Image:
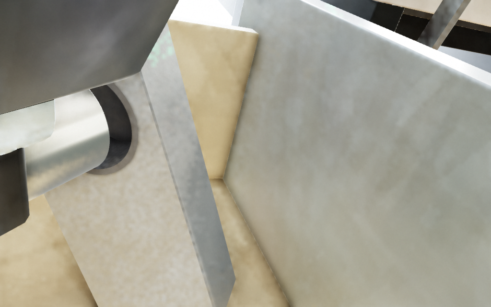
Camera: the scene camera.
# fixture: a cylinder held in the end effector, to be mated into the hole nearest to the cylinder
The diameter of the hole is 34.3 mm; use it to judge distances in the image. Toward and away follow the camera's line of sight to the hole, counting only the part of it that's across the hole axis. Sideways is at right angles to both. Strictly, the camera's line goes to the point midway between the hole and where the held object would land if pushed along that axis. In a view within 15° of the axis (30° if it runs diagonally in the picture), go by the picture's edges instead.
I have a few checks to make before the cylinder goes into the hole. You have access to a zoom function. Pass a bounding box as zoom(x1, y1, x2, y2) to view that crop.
zoom(20, 0, 210, 190)
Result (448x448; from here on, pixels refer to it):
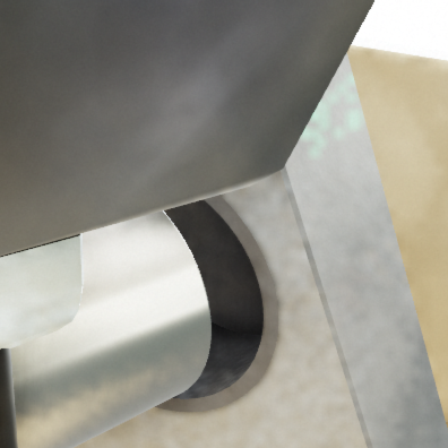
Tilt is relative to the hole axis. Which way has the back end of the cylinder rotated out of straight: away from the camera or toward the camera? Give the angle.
Away from the camera, 11°
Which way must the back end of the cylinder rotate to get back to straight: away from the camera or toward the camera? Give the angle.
Toward the camera, 11°
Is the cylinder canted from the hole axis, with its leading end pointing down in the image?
yes
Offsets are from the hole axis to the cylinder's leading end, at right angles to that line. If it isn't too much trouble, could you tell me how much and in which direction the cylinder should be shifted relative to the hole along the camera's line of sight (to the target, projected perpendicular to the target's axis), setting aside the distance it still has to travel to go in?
1 mm away from the camera
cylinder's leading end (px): [123, 288]
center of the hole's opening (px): [148, 288]
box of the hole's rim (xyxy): [36, 164, 262, 398]
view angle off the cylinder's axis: 55°
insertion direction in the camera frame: [0.23, -0.44, 0.87]
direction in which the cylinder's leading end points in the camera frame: [0.45, -0.37, 0.81]
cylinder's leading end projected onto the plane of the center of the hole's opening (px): [146, 274]
